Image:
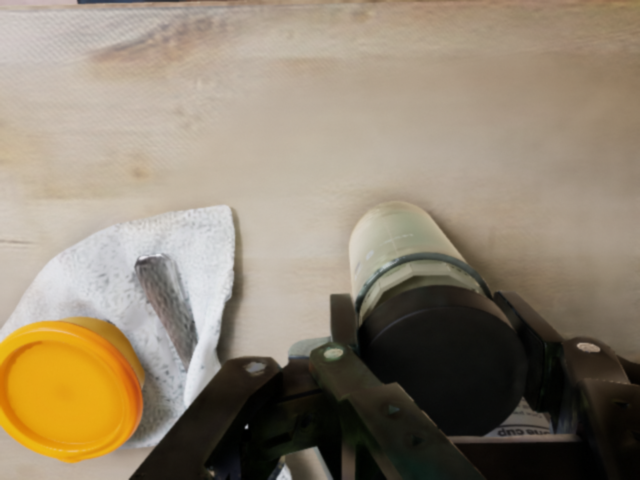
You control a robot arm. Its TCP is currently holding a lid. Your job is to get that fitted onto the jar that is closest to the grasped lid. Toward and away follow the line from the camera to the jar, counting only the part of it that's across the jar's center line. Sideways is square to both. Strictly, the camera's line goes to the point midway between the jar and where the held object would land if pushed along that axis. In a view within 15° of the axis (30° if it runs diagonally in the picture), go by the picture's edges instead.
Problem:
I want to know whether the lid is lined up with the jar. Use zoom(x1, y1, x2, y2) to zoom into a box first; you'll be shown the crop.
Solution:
zoom(290, 210, 560, 480)
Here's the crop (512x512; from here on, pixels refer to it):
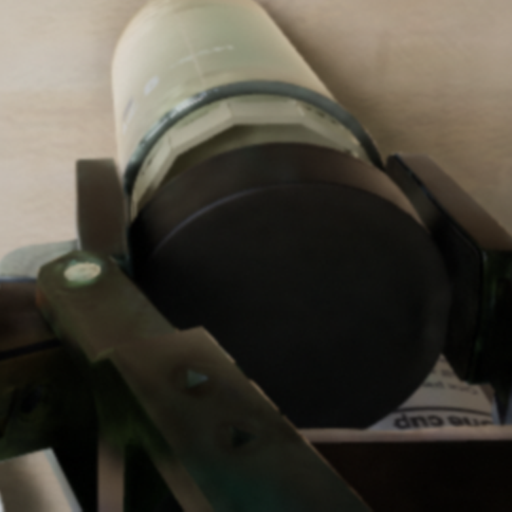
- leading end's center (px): [268, 280]
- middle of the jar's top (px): [264, 235]
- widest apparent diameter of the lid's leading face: 316 px
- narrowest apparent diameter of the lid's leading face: 255 px
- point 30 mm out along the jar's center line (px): [303, 334]
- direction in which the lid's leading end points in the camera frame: [-0.02, -0.39, 0.92]

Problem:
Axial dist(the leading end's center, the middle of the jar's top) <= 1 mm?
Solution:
no
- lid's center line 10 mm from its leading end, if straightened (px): [280, 313]
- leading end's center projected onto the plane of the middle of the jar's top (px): [257, 249]

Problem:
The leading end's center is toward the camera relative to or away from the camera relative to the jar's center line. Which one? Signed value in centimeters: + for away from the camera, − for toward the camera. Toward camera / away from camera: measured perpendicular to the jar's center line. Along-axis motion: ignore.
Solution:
0.2

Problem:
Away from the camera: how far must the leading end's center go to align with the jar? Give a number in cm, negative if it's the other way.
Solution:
-0.2

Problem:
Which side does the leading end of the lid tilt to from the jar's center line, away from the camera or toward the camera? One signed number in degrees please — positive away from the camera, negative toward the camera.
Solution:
-7.1

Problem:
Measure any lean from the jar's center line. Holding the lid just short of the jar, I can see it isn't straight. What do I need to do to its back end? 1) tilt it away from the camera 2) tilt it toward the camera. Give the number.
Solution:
2
